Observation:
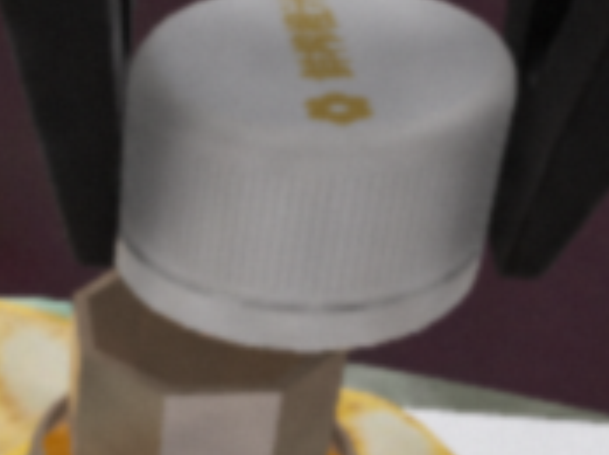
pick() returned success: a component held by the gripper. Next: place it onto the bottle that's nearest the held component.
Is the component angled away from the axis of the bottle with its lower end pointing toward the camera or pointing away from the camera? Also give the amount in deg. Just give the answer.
Away, 1 degree
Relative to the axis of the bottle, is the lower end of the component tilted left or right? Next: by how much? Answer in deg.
0 degrees
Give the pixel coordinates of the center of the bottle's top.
(205, 318)
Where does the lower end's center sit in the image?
(288, 249)
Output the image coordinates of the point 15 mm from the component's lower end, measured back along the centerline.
(311, 99)
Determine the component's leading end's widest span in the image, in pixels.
365 px
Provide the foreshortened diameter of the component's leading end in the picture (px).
188 px
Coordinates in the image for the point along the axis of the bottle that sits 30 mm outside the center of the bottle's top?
(239, 14)
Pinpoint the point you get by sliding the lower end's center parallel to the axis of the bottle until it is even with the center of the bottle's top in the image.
(278, 316)
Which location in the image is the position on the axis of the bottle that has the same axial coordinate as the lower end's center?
(212, 252)
